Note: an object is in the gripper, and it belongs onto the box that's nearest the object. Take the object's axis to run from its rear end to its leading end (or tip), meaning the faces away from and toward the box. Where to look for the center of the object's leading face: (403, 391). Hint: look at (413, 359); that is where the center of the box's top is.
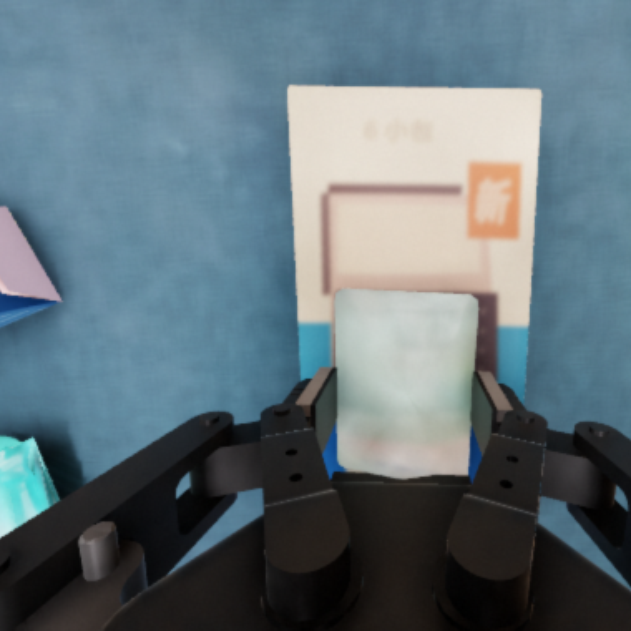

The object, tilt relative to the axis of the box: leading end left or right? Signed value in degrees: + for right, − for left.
0

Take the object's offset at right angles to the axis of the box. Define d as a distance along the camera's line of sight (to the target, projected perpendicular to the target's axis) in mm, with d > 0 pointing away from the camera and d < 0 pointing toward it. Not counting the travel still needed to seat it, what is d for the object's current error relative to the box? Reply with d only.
12.4

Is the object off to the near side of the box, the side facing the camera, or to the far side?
far

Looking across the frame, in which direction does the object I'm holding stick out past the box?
To the left.

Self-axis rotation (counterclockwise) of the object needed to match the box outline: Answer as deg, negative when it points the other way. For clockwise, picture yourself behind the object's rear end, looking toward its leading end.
+1

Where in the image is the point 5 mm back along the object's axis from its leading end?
(403, 397)

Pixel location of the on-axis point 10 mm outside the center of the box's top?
(414, 368)

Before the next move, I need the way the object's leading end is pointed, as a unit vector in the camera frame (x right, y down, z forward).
[0.00, -0.16, 0.99]

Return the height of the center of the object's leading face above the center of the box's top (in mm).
3.7 mm

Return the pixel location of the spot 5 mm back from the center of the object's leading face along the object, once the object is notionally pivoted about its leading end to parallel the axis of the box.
(403, 397)

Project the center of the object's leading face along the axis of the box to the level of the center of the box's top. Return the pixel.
(403, 388)
